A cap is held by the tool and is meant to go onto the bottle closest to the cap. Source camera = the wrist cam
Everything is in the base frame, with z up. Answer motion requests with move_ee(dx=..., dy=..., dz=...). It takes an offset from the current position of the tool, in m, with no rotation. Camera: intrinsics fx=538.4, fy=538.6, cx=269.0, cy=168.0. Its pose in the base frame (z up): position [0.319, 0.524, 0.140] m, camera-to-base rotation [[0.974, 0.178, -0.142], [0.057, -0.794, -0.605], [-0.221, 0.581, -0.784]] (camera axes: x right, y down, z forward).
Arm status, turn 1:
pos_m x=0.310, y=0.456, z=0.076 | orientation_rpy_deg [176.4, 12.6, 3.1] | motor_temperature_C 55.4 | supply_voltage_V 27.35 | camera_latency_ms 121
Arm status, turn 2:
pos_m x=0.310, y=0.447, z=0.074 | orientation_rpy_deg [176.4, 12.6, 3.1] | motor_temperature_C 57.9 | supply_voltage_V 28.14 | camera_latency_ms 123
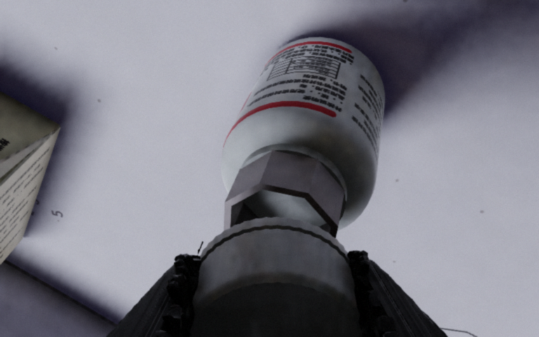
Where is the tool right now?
x=0.310, y=0.447, z=0.074
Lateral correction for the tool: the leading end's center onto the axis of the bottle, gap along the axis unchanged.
move_ee(dx=-0.002, dy=0.002, dz=0.000)
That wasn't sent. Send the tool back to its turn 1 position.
move_ee(dx=0.000, dy=0.009, dz=0.002)
